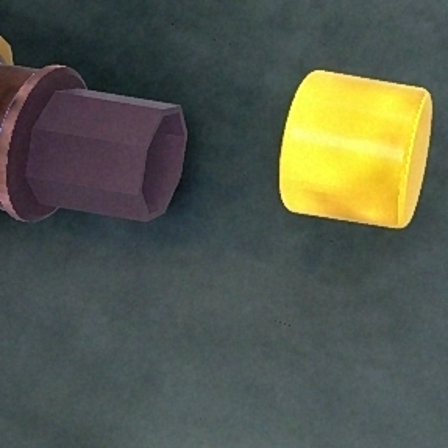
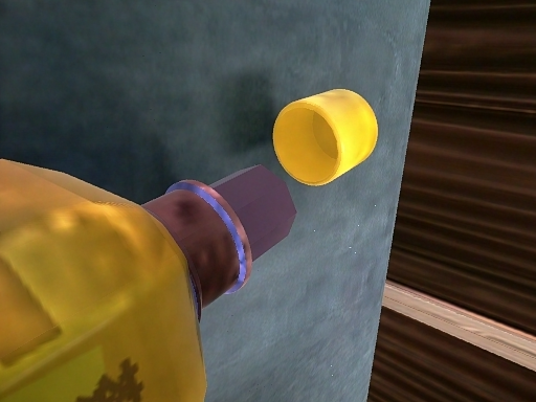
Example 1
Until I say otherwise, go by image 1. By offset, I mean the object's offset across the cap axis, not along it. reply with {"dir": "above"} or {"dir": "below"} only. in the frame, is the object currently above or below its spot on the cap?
{"dir": "below"}
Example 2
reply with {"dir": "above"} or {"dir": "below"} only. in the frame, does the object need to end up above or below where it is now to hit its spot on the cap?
{"dir": "above"}
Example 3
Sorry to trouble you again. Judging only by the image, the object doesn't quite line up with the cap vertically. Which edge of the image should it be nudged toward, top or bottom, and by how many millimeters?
Top, 9.2 mm
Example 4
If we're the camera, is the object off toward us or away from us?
toward us
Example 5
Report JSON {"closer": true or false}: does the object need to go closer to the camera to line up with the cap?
{"closer": false}
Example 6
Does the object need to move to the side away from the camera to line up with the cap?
Yes
